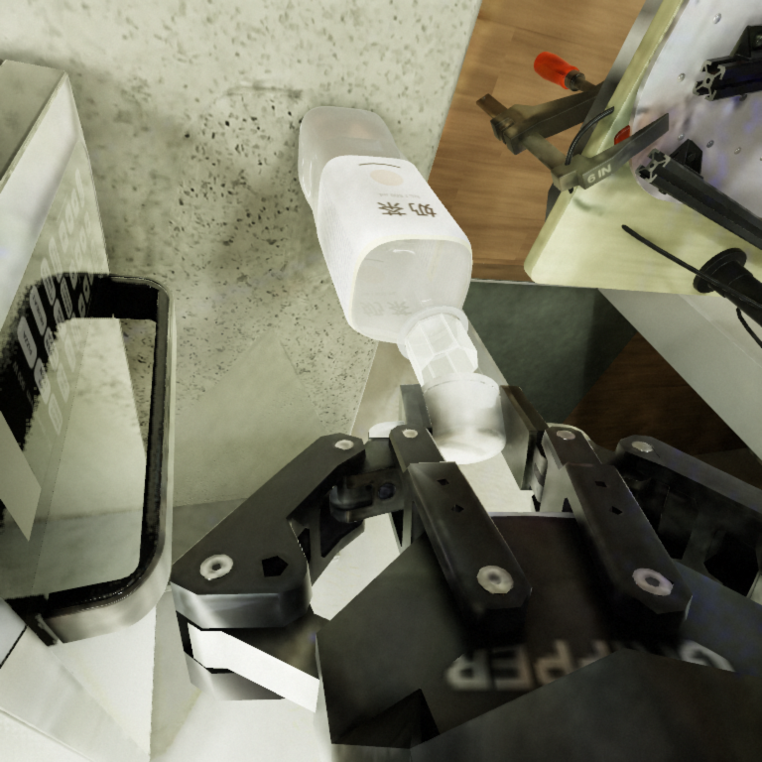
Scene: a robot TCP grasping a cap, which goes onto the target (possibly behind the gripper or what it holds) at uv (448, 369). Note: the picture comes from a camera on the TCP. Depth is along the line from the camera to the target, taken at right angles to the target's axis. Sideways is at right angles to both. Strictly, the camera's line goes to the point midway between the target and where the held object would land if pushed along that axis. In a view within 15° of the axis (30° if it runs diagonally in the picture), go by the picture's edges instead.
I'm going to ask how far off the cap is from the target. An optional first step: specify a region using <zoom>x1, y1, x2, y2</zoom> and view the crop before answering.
<zoom>330, 300, 530, 500</zoom>
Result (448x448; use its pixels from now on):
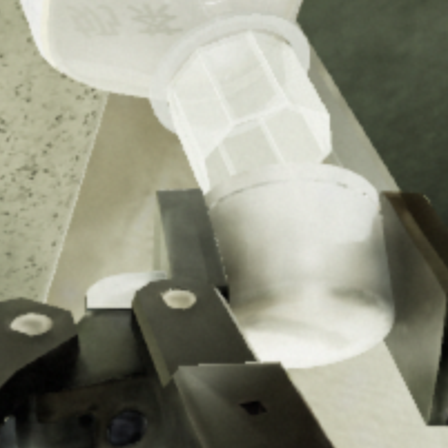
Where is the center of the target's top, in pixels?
[266, 156]
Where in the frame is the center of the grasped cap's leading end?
[285, 210]
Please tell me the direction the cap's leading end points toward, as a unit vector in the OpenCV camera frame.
[0.01, -0.85, 0.52]
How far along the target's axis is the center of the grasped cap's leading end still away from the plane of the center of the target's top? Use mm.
13.9 mm
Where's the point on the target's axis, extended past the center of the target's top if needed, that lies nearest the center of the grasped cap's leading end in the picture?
[295, 214]
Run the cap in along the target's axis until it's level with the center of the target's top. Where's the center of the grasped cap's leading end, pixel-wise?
[256, 152]
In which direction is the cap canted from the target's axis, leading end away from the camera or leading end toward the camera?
toward
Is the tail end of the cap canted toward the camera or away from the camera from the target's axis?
away
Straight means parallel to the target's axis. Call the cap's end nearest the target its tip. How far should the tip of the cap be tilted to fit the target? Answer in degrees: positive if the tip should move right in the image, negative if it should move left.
-18°
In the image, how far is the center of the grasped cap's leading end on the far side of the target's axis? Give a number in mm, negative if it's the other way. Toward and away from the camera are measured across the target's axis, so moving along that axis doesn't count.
-2.4
